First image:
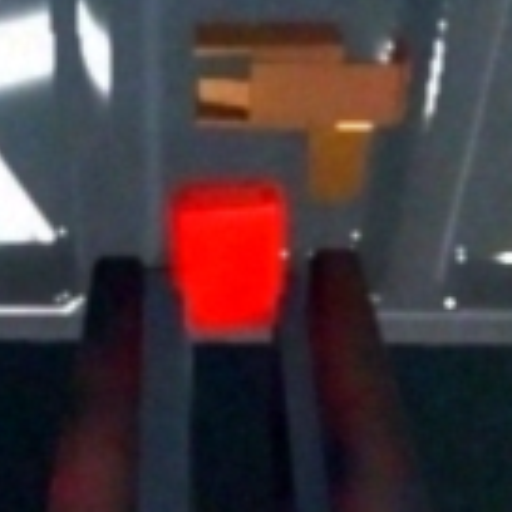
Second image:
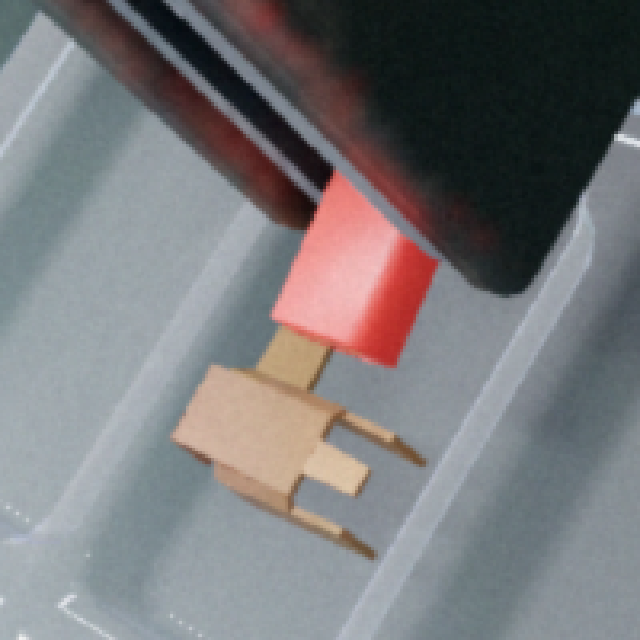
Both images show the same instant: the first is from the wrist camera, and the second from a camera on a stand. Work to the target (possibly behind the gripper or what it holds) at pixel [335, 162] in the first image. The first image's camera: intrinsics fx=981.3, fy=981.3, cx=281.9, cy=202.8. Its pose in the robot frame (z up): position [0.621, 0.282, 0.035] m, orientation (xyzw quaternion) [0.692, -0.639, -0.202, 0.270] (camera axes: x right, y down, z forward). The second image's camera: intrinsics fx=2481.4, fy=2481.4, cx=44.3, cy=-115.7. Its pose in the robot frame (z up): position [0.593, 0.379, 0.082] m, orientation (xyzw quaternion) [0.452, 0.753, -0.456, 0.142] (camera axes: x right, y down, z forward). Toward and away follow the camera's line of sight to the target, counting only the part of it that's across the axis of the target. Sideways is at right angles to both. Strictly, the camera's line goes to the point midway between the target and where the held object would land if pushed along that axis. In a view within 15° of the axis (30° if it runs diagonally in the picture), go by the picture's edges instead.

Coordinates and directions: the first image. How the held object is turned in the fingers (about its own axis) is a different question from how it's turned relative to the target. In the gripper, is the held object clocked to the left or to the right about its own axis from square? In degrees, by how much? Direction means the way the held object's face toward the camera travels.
0.3° left
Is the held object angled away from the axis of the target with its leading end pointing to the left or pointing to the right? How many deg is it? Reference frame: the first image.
1.4° left
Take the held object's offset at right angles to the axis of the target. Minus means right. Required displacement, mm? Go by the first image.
-9.0 mm
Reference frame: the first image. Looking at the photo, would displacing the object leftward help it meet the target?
No
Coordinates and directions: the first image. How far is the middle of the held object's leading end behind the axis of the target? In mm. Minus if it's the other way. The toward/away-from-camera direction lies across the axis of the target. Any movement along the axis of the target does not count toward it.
2.6
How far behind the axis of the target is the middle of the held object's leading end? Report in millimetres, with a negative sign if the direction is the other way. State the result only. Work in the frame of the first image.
2.6
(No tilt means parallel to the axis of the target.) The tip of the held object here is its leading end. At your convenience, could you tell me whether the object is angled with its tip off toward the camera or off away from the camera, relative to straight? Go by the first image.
Away
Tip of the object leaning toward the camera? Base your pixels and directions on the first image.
No
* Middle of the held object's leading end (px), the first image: [227, 241]
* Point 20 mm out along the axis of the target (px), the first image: [370, 353]
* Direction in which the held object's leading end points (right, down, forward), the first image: [-0.08, -0.53, 0.84]
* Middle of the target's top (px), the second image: [311, 325]
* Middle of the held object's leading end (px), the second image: [393, 270]
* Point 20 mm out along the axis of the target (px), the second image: [111, 162]
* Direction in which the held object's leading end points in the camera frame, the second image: [0.69, 0.45, 0.56]
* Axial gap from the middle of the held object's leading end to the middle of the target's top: 5.1 mm
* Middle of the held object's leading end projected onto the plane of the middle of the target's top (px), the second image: [440, 310]
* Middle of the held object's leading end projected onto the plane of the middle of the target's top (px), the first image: [225, 200]
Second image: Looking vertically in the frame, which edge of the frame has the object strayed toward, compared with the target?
The top edge
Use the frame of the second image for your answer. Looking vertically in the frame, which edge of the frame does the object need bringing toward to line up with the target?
The bottom edge
